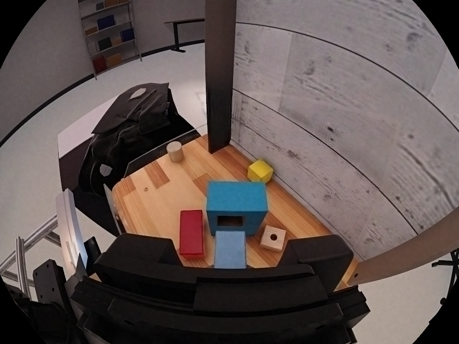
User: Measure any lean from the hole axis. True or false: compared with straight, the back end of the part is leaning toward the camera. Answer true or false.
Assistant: true
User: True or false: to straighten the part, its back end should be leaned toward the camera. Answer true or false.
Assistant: false
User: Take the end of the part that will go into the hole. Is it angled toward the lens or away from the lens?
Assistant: Away from the lens
